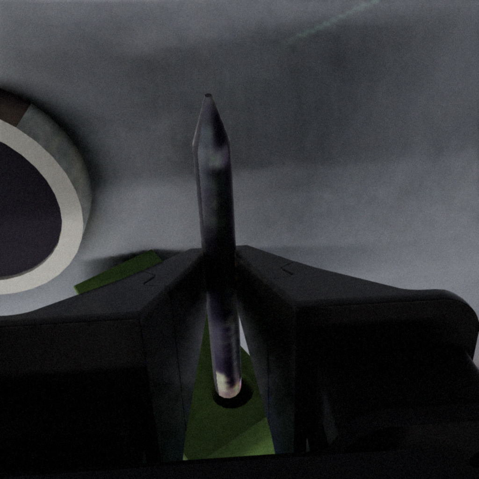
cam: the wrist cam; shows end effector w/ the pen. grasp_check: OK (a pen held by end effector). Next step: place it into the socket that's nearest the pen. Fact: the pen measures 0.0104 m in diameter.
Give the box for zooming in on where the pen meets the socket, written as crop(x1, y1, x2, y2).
crop(180, 320, 300, 440)
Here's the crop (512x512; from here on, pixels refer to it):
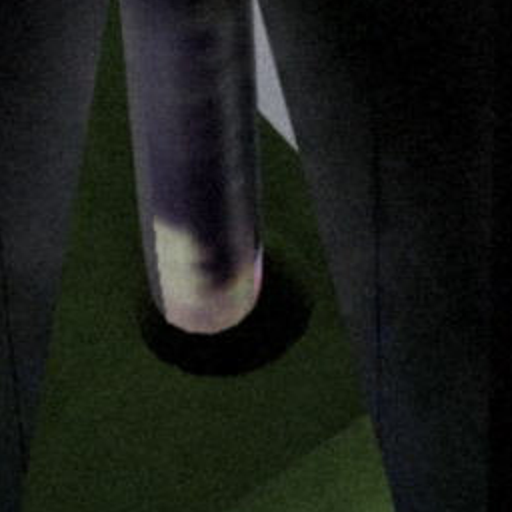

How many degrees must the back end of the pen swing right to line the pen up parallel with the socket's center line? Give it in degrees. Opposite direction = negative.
-3

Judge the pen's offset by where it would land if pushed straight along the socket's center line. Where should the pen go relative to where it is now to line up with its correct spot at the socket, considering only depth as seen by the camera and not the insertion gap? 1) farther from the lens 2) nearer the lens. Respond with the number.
2

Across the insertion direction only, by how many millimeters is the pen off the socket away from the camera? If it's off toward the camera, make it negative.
+0.6 mm

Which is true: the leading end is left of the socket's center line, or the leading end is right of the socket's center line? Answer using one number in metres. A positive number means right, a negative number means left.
-0.0015

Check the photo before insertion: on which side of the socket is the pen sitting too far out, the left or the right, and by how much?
The left, 1.5 mm

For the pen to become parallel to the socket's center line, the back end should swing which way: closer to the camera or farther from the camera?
farther
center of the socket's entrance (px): (224, 296)
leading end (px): (205, 290)
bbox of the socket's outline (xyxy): [133, 222, 315, 376]
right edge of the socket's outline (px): (315, 279)
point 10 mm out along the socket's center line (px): (212, 225)
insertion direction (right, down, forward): [0.10, 0.78, 0.62]

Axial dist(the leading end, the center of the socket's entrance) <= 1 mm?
yes
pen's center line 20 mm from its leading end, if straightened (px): (179, 143)
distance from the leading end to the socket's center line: 0.0016 m
